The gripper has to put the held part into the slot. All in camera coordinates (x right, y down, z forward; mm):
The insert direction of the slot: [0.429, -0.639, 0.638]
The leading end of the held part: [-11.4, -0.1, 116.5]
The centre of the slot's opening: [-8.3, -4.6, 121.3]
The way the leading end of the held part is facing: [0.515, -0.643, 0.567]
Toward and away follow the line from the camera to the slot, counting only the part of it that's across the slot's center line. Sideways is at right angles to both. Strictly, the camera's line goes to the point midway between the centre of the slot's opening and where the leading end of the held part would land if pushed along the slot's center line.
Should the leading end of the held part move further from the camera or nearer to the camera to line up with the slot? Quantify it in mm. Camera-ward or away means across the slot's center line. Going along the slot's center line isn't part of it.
Further, 0.2 mm

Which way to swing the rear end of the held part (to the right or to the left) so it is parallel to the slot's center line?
Right

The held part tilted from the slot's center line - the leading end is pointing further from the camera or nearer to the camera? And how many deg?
Nearer, 5.4 degrees
